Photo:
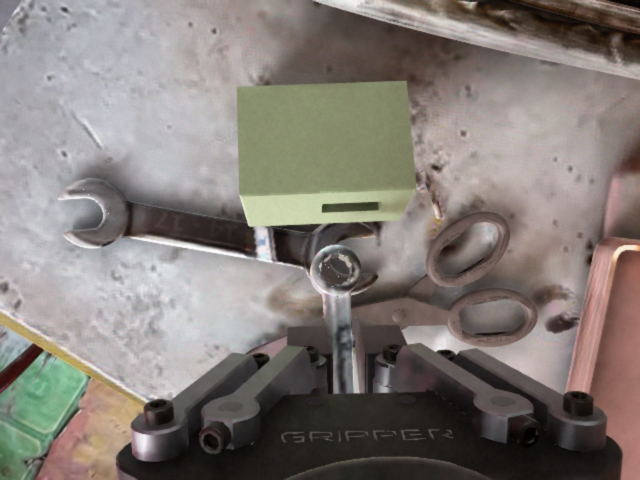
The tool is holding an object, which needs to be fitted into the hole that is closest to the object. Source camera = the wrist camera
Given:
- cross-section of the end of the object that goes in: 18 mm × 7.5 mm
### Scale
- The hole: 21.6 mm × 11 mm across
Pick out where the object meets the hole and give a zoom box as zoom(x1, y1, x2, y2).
zoom(190, 140, 470, 420)
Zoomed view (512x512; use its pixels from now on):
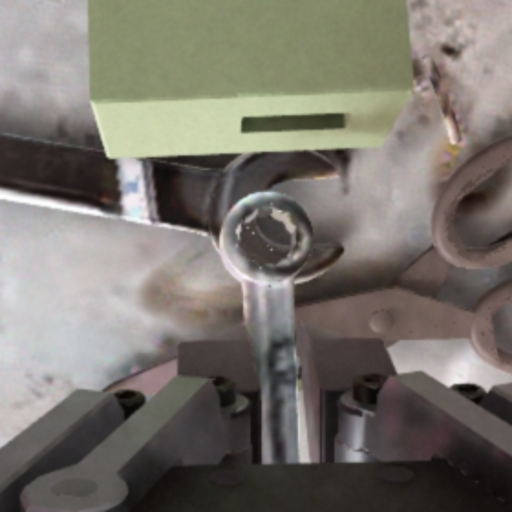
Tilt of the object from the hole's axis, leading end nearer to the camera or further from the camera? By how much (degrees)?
0°
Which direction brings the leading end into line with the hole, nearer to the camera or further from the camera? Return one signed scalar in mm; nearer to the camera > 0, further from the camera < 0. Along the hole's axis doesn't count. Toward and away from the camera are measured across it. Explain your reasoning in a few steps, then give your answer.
Leading end at (264, 195), hole at (295, 123)
Gap along the axis ≈ 13.9 mm
Pushed straight in, it lands at (260, 128)
Its miss has a component of 2.7 px further from the camera
Scale that way ≈ 1.43 px/mm
Offset = 2.7 / 1.43 = 1.9 mm
=> 1.9
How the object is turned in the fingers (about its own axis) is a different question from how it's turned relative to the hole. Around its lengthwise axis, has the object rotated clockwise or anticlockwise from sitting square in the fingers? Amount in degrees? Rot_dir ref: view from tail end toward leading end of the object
clockwise, 3°
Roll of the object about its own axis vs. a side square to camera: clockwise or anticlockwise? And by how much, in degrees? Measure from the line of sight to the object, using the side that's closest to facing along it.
clockwise, 6°
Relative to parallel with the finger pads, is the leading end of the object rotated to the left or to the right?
left
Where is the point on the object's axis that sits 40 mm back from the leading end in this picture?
(276, 400)
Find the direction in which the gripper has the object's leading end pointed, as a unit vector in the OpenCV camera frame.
[-0.05, -0.97, 0.24]
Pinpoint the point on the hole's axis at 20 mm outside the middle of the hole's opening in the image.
(301, 221)
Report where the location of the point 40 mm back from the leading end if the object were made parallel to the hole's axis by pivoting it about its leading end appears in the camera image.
(276, 400)
